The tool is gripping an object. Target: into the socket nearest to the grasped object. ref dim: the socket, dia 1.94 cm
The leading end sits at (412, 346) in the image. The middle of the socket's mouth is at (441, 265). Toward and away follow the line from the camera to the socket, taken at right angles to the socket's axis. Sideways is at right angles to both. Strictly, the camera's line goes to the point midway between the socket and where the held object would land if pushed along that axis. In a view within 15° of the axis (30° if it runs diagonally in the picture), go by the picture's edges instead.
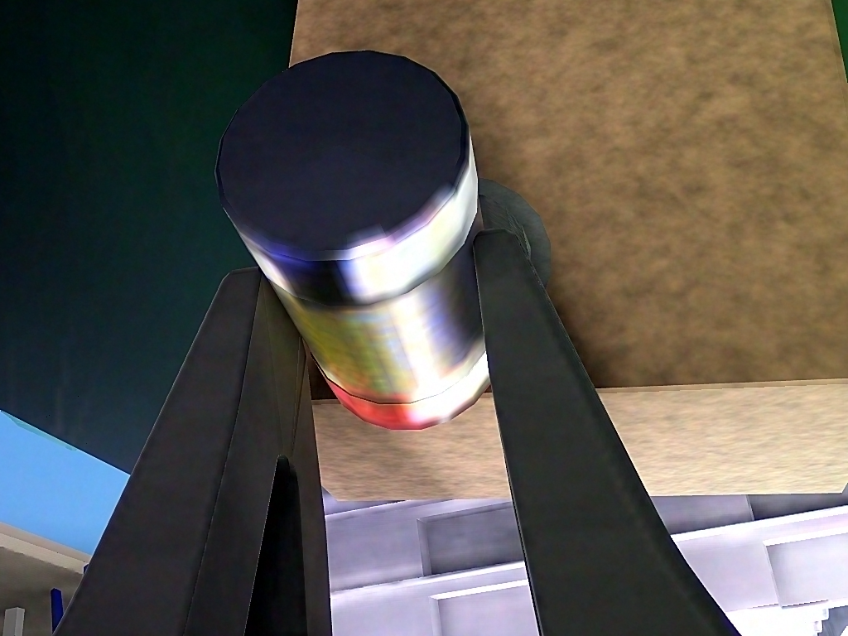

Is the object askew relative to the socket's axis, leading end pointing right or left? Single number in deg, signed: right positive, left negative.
-4
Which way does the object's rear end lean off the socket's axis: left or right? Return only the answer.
Right
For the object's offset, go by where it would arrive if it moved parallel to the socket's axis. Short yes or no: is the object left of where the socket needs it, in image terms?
Yes
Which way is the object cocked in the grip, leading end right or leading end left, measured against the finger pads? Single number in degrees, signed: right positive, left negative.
1
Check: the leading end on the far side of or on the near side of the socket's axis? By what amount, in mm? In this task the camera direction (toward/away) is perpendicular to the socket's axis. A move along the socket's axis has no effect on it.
8.7 mm to the near side
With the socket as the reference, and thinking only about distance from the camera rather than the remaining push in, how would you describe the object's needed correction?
Further from the camera
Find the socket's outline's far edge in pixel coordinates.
(410, 199)
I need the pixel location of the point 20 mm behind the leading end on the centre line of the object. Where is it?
(375, 245)
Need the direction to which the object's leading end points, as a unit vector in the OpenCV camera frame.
[0.15, 0.45, 0.88]
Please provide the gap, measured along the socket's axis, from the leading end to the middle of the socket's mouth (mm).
1.9
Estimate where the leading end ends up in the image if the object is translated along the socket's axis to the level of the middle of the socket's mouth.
(416, 353)
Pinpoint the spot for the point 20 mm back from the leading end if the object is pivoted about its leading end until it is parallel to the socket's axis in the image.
(359, 247)
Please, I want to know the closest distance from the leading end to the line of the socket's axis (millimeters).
10.8
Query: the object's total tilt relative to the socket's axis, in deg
4
